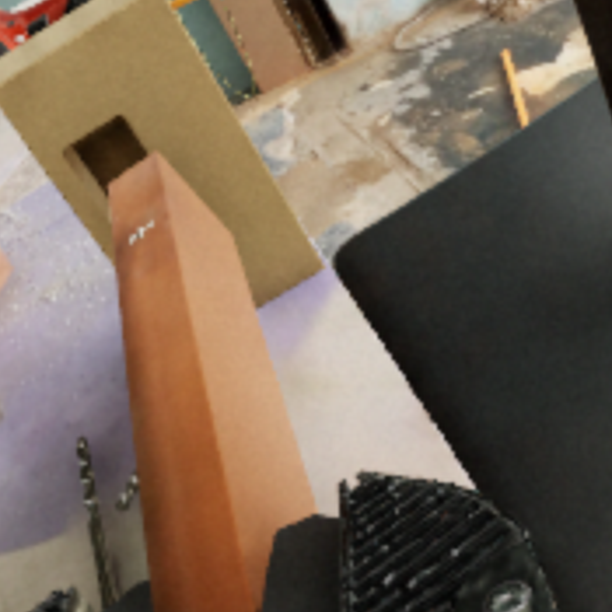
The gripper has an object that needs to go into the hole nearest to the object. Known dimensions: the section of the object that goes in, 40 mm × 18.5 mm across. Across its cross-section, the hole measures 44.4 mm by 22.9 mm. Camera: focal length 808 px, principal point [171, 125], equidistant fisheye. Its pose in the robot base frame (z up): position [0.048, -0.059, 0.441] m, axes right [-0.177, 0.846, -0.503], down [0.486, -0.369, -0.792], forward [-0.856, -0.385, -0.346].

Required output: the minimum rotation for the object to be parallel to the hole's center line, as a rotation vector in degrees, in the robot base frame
[2, -6, 6]

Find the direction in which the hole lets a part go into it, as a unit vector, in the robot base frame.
[-0.93, -0.37, 0.00]

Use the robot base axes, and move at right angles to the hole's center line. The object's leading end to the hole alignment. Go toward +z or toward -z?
+z

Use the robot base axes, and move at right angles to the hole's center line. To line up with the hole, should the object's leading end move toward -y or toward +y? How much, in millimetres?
9.1 mm -y

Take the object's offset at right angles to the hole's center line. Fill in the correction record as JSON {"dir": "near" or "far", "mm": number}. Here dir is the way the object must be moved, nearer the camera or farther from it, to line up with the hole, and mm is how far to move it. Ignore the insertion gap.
{"dir": "near", "mm": 3.0}

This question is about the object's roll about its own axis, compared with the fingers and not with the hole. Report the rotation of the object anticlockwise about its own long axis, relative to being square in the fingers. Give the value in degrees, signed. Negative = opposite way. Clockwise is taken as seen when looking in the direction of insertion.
8

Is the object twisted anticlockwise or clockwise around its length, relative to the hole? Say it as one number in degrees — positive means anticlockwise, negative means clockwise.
7

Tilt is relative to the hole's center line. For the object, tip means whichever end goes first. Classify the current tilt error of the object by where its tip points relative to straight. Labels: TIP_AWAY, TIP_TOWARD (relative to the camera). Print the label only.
TIP_TOWARD

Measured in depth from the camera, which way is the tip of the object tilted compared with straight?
Toward the camera

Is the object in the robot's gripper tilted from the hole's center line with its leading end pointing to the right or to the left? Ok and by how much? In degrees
4° right

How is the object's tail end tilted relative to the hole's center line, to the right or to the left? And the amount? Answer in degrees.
4° left

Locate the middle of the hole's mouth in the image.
[127, 186]

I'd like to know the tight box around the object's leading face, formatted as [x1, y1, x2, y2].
[106, 149, 234, 268]

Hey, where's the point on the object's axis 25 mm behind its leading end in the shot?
[182, 261]

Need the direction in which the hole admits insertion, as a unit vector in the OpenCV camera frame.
[-0.14, -0.32, 0.94]

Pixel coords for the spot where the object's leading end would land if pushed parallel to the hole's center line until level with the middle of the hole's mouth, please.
[162, 185]

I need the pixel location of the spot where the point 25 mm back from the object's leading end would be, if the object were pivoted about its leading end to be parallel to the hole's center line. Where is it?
[185, 250]

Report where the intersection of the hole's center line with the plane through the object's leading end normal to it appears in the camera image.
[134, 214]
